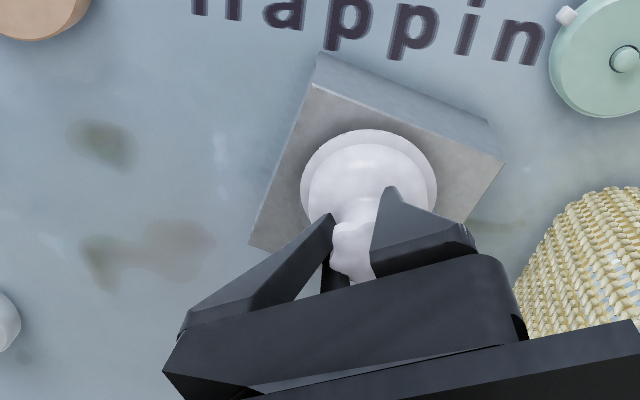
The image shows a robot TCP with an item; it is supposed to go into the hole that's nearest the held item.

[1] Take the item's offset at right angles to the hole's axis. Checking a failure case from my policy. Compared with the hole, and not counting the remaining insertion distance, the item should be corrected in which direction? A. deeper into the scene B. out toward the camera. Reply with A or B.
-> A

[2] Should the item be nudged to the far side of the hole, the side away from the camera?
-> Yes

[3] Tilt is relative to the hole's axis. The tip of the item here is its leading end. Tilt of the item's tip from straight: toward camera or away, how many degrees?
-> Away, 2°
